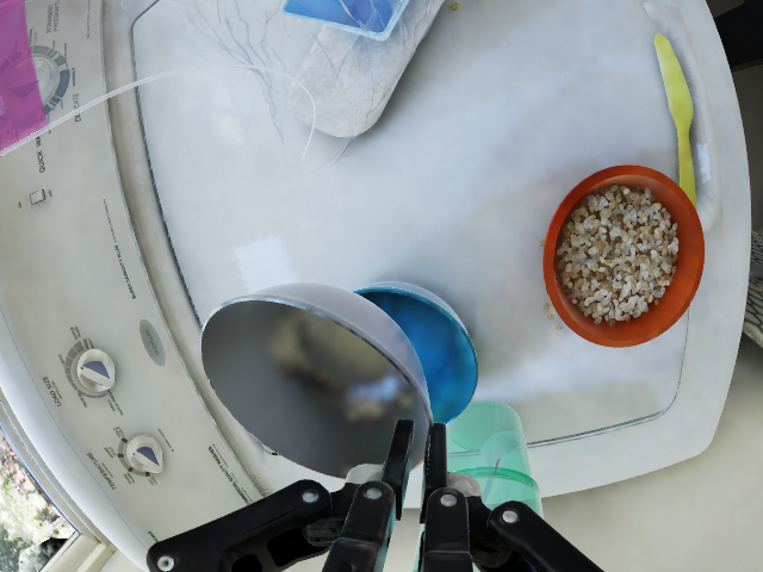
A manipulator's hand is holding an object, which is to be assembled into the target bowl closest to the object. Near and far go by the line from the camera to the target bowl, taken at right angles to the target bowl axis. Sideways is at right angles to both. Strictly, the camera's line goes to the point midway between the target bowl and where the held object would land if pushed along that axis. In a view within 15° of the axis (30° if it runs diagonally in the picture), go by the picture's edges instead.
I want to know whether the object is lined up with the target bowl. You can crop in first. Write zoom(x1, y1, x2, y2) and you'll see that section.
zoom(180, 80, 600, 500)
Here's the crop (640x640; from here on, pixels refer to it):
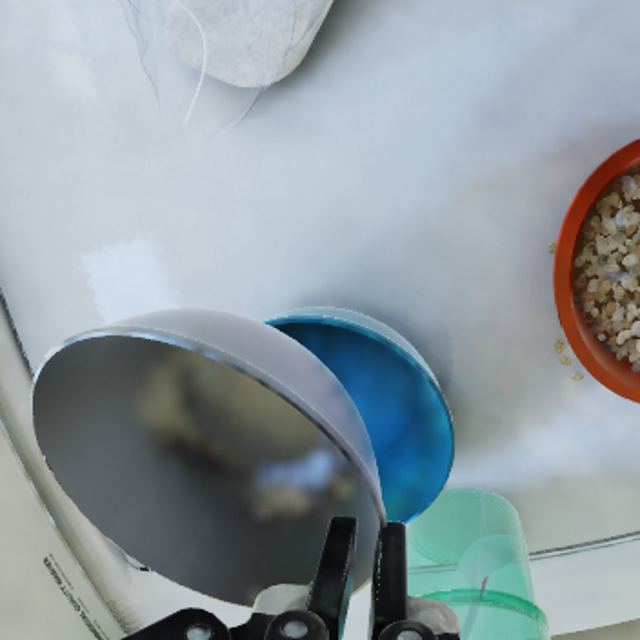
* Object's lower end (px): (247, 404)
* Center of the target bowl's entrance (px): (318, 443)
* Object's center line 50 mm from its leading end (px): (186, 499)
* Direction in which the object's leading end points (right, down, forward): [0.28, -0.45, 0.85]
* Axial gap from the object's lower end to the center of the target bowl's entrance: 17.3 mm
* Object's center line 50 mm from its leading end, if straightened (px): (193, 484)
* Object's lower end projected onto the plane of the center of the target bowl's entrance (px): (261, 383)
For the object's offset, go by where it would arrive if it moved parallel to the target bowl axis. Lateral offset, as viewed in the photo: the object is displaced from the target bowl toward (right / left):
Left
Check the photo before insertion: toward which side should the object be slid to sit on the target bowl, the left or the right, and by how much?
The right, 31.5 mm
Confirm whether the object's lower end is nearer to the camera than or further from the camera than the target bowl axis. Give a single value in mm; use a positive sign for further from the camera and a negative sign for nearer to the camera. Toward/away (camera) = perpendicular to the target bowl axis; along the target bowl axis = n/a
-13.5
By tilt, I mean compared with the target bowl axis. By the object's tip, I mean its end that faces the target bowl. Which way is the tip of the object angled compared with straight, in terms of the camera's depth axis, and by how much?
Toward the camera, 8.9°
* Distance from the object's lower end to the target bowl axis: 34.3 mm
